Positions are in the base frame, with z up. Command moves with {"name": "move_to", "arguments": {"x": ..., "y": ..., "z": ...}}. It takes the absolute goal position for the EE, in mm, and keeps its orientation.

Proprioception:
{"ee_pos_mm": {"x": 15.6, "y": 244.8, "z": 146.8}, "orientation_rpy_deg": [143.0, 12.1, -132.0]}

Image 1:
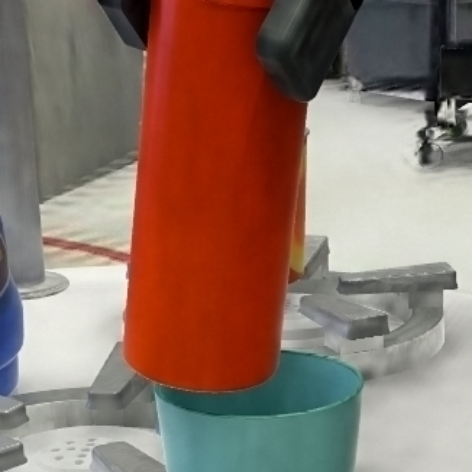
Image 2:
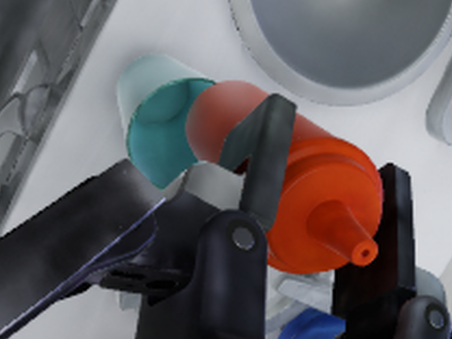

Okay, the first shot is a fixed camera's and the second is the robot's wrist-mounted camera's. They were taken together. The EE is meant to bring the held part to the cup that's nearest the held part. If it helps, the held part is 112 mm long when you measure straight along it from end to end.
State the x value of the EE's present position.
15.6 mm
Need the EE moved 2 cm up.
{"name": "move_to", "arguments": {"x": 15.6, "y": 244.8, "z": 166.8}}
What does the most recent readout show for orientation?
[143.0, 12.1, -132.0]
